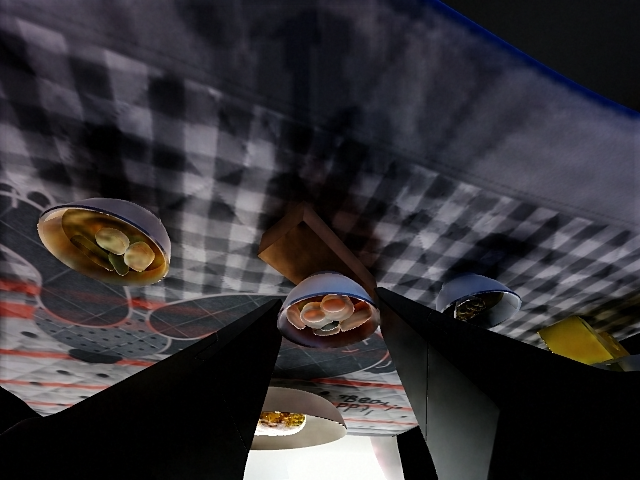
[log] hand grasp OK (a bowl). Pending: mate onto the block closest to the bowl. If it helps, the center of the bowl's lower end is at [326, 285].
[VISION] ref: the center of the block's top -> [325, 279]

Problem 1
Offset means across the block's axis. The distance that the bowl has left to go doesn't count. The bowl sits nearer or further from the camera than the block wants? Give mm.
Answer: Further, 2.9 mm.
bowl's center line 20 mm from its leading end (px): [328, 324]
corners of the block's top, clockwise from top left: [252, 253], [303, 220], [384, 300], [339, 318]
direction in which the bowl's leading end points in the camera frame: [-0.03, -0.66, 0.75]
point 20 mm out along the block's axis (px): [327, 318]
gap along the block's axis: 0.0012 m
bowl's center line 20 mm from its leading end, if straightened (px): [327, 324]
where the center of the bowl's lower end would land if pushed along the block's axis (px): [325, 283]
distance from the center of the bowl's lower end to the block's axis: 0.0029 m
